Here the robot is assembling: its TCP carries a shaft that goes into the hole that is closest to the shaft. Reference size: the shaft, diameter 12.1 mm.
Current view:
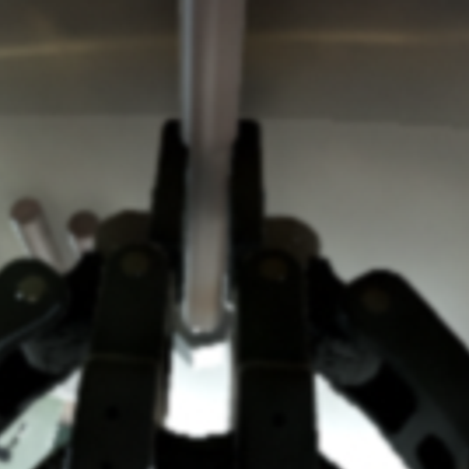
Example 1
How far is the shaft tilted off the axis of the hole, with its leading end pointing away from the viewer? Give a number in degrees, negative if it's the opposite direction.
-10

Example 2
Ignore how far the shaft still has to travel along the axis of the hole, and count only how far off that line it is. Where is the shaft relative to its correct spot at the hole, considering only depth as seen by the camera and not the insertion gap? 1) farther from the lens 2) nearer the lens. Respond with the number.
2

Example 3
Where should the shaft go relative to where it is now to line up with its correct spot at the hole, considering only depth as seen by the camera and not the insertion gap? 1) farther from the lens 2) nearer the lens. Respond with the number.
1

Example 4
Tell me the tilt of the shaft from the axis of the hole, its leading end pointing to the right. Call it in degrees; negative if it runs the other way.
-1

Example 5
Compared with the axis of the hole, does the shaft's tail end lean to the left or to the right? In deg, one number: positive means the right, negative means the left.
1
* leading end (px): (202, 317)
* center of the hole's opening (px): (202, 319)
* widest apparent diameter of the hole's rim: 38 px
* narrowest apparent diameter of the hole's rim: 35 px
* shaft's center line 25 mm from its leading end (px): (204, 271)
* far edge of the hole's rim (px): (202, 302)
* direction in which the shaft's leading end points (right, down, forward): [0.00, 0.64, 0.77]
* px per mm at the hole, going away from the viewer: 2.8

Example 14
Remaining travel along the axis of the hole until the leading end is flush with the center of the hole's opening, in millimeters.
Can't tell exactly from this far: probably 0 to 19 mm. A closer look would help.
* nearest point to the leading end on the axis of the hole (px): (202, 306)
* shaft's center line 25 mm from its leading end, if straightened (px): (202, 284)
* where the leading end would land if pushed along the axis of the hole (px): (202, 330)
